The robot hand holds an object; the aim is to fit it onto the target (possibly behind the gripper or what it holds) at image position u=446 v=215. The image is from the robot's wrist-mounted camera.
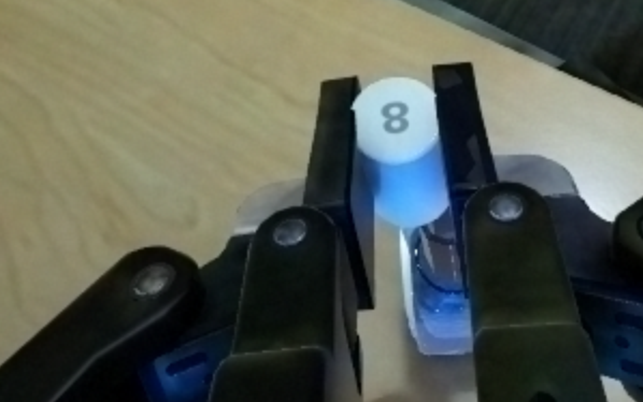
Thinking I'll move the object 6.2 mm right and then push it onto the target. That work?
Yes. It's already straight, so go ahead.
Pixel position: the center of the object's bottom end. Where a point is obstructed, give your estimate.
(410, 183)
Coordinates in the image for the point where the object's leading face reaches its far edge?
(403, 143)
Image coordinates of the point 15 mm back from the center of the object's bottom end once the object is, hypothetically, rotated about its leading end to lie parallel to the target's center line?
(402, 150)
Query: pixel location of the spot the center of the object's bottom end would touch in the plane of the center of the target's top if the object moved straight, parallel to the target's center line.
(419, 222)
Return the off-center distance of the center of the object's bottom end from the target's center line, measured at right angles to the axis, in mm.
6.2
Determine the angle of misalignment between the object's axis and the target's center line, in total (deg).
0.3
